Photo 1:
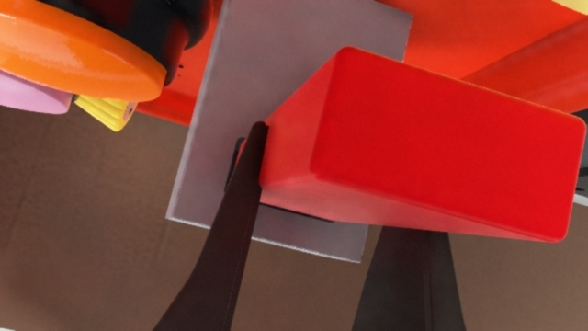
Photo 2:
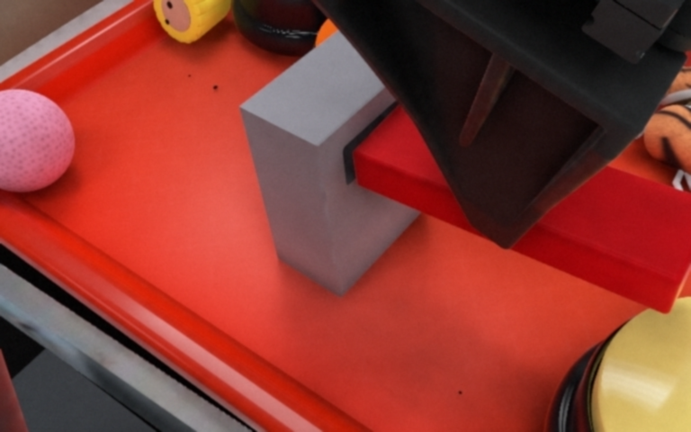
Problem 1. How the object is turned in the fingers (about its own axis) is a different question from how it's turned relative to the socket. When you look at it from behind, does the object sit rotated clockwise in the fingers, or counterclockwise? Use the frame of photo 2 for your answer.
clockwise

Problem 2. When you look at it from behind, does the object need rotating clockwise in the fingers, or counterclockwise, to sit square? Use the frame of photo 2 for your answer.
counterclockwise

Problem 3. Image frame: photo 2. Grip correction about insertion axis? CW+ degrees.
-2°

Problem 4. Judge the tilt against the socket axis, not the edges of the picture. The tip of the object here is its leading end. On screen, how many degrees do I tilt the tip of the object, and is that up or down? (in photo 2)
4°, up
